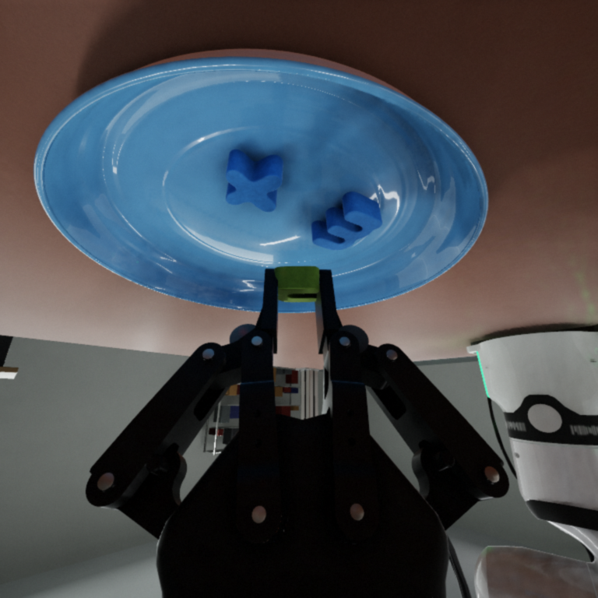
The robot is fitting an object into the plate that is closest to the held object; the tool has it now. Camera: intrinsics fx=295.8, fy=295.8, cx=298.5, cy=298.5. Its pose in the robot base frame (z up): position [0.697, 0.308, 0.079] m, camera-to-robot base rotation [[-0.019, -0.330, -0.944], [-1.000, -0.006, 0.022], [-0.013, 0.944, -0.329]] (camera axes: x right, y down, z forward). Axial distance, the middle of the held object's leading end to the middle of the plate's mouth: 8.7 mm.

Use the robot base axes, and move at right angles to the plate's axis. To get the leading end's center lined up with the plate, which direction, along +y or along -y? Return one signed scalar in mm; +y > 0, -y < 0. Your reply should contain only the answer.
13.2
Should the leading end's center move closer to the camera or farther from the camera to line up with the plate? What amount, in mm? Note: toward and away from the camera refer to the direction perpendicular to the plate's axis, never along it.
farther, 3.0 mm
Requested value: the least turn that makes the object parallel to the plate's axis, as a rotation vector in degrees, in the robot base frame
[0, 1, 0]
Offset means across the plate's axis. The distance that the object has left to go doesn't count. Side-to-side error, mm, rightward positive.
13.0 mm
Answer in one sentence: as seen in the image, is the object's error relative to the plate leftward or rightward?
Its error is rightward.
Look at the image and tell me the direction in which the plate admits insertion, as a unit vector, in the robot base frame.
[0.00, 0.00, -1.00]
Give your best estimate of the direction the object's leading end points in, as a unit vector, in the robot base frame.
[0.02, 0.00, -1.00]
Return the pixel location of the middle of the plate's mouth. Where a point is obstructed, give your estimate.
(273, 261)
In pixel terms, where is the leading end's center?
(297, 274)
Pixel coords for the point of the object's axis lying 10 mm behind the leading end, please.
(297, 292)
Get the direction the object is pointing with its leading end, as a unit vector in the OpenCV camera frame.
[0.01, -0.95, 0.31]
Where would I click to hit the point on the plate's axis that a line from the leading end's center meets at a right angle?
(272, 275)
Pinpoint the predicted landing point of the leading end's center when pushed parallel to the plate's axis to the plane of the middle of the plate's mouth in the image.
(297, 259)
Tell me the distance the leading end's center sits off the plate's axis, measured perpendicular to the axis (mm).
13.4 mm
